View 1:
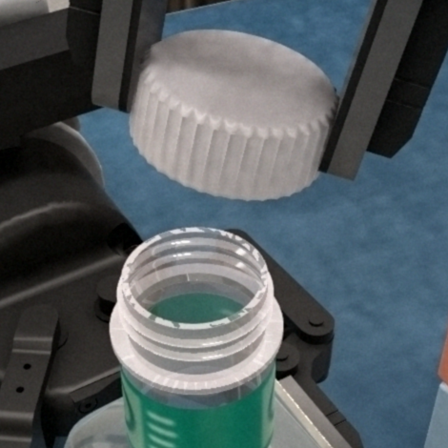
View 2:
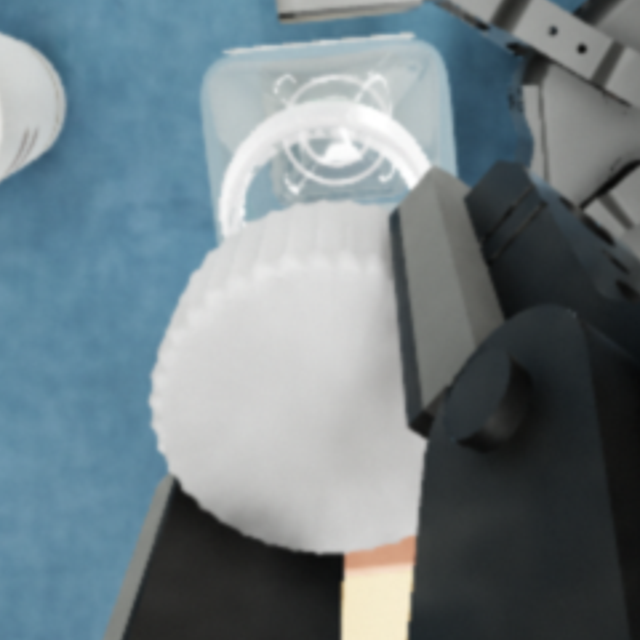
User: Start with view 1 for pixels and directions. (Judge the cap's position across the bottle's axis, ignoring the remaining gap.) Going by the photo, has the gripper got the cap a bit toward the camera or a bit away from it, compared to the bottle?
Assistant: A bit away from the camera, 4.5 mm.
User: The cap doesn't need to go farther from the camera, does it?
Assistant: No, it doesn't.
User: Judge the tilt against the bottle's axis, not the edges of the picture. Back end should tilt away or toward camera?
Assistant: toward
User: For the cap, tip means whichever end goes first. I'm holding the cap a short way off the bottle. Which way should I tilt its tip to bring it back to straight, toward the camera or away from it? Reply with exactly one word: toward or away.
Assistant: away
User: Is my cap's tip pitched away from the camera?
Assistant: No.
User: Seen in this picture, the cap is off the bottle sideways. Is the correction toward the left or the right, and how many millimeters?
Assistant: Toward the left, 6.7 mm
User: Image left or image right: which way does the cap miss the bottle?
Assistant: Image right
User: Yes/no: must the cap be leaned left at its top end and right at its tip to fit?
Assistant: yes
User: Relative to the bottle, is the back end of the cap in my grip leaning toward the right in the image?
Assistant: Yes
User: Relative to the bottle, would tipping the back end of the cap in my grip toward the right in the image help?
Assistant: No
